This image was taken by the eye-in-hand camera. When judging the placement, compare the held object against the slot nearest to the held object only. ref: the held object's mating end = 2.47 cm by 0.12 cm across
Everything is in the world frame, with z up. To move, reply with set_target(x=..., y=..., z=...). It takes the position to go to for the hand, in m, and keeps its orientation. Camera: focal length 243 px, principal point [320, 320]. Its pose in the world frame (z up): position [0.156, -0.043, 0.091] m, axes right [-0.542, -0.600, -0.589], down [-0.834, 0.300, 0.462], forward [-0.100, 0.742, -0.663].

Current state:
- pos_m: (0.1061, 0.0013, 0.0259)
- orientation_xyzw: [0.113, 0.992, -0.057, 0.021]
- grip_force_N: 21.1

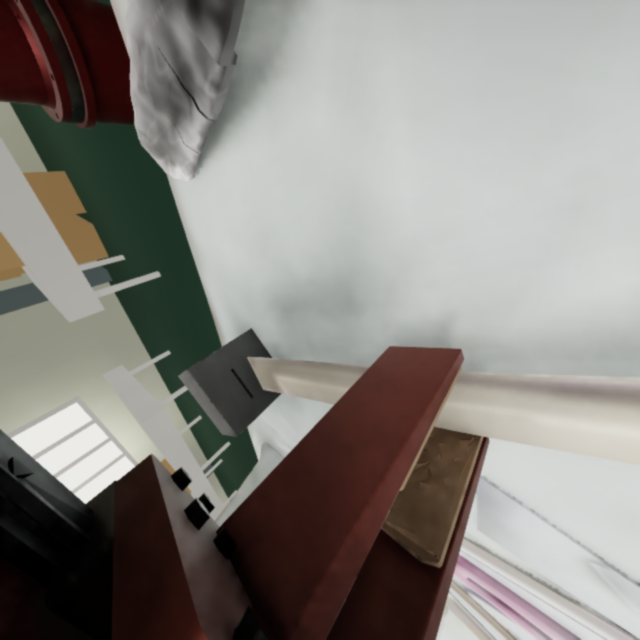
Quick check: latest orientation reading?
[0.113, 0.992, -0.057, 0.021]
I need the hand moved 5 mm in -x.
set_target(x=0.1011, y=0.0013, z=0.0259)
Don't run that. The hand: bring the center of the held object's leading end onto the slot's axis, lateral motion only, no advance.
set_target(x=0.1037, y=0.0013, z=0.0304)
